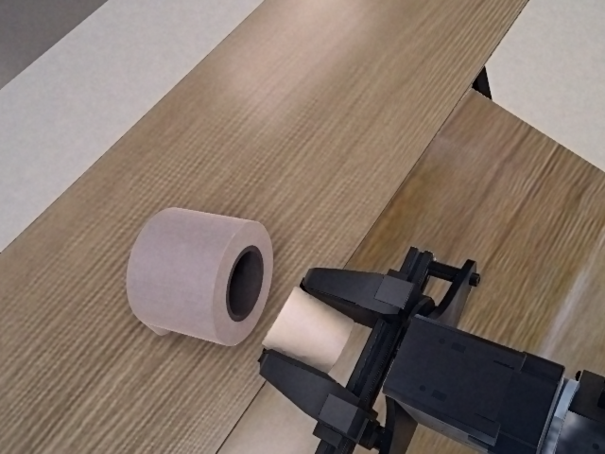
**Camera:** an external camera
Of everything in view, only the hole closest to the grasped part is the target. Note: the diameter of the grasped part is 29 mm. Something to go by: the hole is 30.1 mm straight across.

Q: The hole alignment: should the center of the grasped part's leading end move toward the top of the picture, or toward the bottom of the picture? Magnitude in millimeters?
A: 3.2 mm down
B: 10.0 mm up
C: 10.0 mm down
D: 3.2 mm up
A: B
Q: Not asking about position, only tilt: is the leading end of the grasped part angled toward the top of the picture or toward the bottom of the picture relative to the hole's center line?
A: Up
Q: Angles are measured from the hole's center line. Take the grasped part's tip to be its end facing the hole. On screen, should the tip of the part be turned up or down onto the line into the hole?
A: down
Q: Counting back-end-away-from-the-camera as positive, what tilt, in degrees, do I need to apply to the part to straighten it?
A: -22.0 degrees
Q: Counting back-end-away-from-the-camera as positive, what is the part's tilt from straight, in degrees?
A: 22.0 degrees
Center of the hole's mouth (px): (246, 283)
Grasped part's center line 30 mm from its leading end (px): (337, 348)
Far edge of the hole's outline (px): (259, 287)
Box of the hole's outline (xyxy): [228, 250, 261, 316]
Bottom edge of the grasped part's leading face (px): (261, 343)
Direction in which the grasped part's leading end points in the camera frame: [-0.86, -0.50, 0.03]
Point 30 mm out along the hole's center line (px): (307, 297)
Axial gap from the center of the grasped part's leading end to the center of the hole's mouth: 17.8 mm
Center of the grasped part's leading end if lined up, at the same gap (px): (281, 291)
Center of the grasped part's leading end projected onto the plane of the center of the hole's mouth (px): (242, 305)
